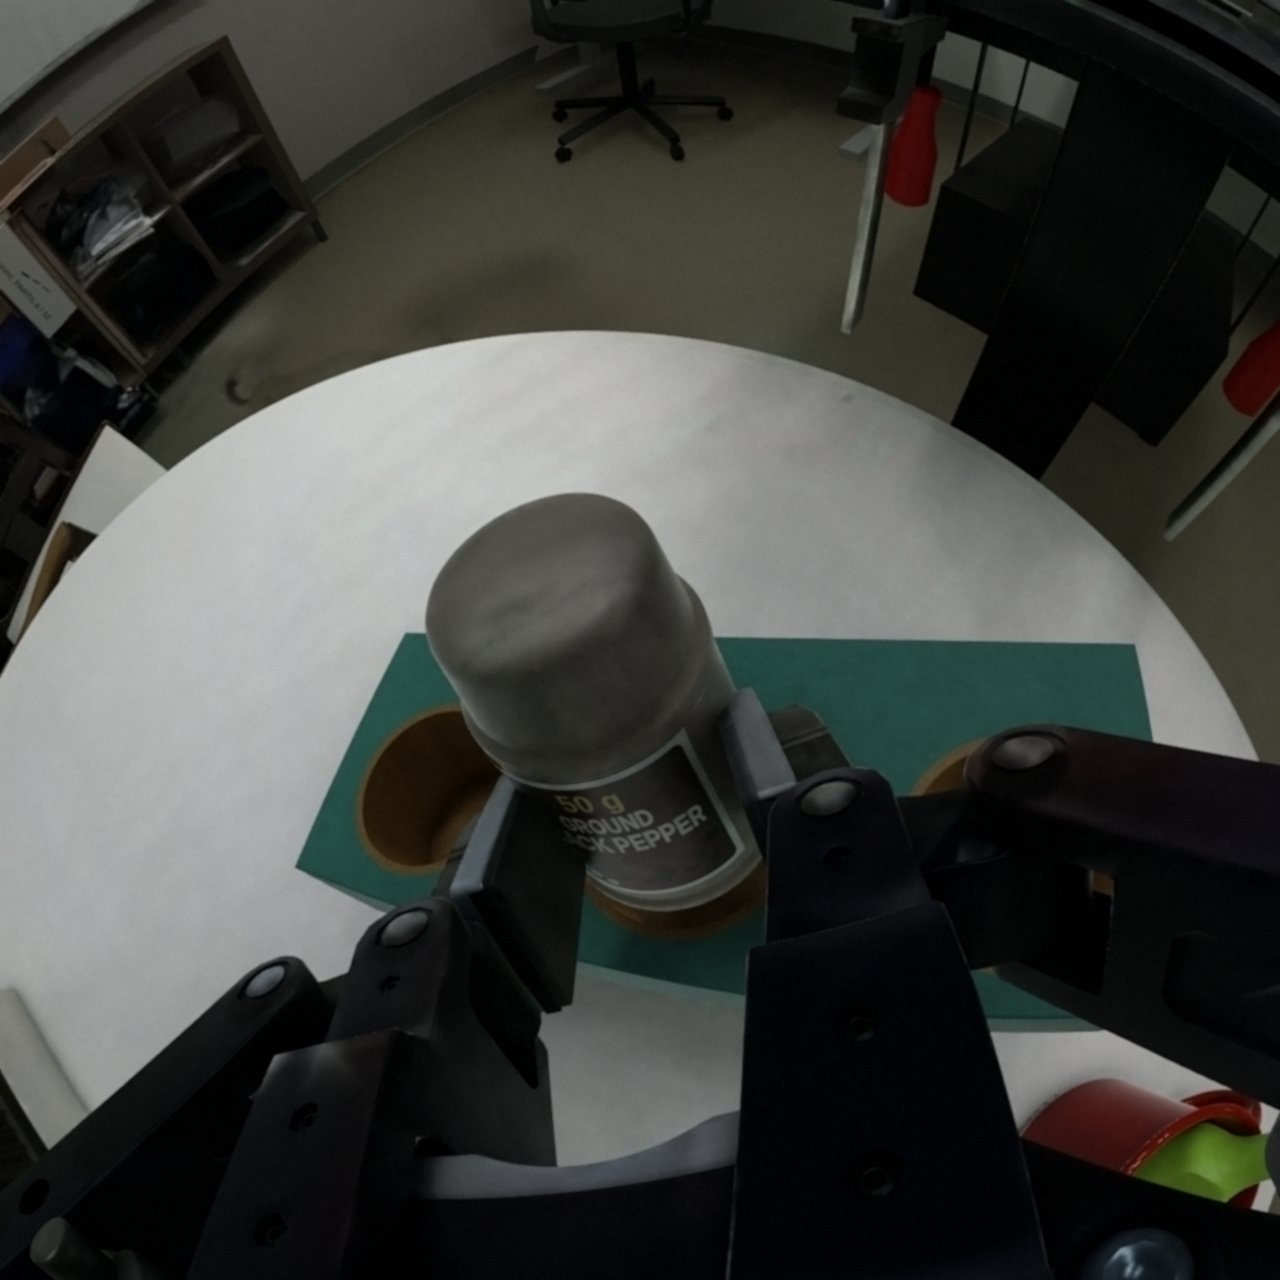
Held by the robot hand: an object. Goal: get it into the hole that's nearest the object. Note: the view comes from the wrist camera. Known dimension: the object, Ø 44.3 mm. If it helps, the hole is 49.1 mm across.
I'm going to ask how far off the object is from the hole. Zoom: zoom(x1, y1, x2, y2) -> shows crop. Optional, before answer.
zoom(300, 470, 910, 1080)
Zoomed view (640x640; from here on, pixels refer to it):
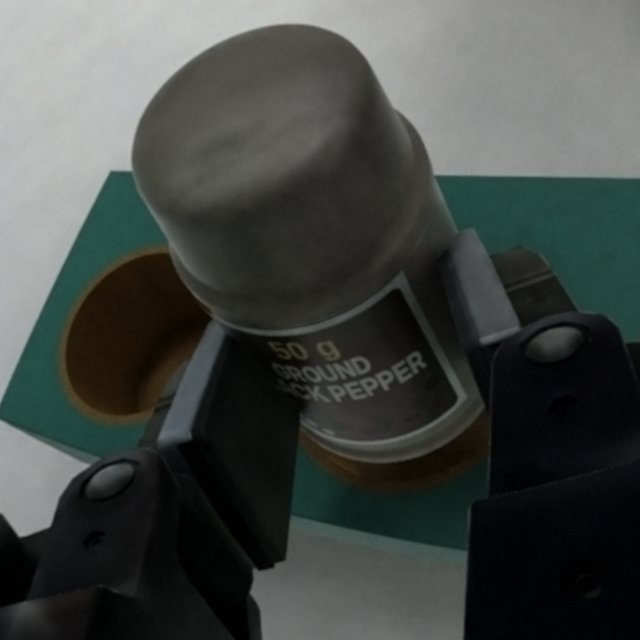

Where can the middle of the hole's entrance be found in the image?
[401, 371]

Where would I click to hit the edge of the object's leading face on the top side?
[388, 260]

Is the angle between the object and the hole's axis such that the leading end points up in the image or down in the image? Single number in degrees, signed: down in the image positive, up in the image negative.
2

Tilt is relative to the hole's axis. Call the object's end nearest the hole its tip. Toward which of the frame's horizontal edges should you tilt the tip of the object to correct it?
Toward the top edge

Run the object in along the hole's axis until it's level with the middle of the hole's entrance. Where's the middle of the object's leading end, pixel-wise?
[410, 384]

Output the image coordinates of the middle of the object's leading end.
[390, 355]

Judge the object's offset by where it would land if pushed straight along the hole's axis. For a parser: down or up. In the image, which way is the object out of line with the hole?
down

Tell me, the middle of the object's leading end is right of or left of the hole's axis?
Right

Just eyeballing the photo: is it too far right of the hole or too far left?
It's too far right.

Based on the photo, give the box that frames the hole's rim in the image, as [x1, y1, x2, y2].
[296, 274, 513, 480]

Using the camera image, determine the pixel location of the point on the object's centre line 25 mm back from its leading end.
[351, 290]

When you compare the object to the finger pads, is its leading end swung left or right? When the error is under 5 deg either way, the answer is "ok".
ok

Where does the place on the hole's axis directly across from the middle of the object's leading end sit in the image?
[380, 341]

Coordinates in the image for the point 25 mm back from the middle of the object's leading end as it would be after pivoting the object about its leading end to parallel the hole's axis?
[349, 295]

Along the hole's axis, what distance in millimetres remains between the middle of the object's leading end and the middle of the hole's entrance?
16 mm

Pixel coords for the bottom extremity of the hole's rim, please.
[404, 480]

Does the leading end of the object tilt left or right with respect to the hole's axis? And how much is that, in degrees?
1 deg left
